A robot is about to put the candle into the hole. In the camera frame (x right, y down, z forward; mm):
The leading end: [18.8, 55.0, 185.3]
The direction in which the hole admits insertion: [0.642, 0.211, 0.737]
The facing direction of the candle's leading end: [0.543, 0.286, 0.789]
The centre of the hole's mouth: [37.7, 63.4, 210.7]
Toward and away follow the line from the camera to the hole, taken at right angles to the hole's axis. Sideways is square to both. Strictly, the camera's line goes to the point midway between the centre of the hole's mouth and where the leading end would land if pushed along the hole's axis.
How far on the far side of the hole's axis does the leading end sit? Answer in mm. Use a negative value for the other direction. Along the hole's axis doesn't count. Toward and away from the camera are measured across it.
-2.7

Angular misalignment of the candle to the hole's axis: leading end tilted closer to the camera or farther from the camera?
Farther

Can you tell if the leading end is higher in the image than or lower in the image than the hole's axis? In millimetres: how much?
1.0 mm higher

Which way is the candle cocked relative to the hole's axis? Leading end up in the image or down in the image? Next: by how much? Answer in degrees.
3° down
